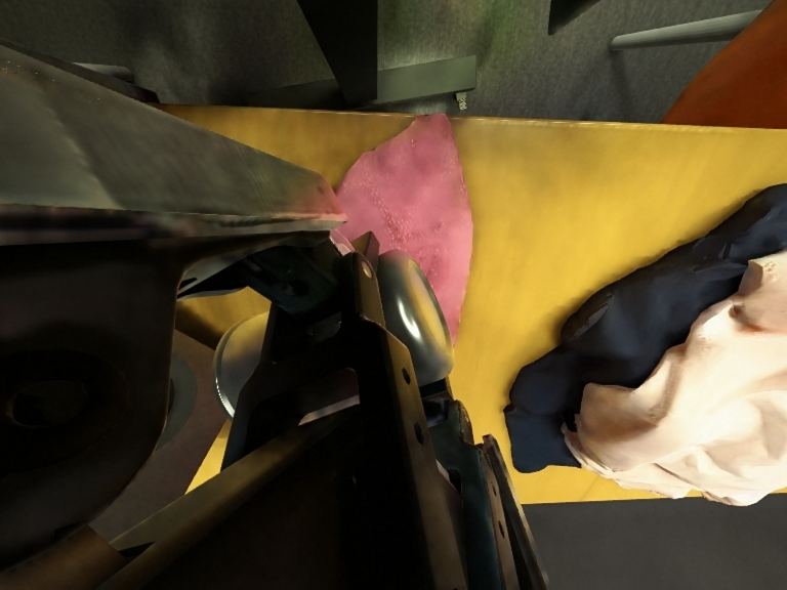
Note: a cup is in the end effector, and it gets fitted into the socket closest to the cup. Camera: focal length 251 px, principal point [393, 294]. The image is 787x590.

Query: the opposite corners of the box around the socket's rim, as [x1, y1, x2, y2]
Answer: [35, 345, 197, 469]

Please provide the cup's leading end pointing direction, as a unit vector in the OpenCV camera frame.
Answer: [-0.87, 0.39, 0.29]

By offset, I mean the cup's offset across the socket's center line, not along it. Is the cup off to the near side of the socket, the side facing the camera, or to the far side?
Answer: far

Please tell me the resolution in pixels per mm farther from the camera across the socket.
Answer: 2.6

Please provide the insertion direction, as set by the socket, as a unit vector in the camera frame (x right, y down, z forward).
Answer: [-0.84, 0.25, 0.47]

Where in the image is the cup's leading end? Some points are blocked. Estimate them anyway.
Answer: [273, 371]

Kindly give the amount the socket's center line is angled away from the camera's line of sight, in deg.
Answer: 14

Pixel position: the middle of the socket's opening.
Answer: [131, 402]

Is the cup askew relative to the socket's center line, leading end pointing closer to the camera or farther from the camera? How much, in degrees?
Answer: 9° closer

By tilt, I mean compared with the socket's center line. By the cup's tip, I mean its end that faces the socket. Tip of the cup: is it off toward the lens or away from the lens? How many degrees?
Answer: Toward the lens, 9°

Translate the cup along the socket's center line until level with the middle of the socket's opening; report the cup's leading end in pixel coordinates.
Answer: [191, 385]

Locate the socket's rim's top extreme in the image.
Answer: [136, 345]

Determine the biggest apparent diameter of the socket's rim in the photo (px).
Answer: 170

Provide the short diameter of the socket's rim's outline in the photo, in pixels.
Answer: 113
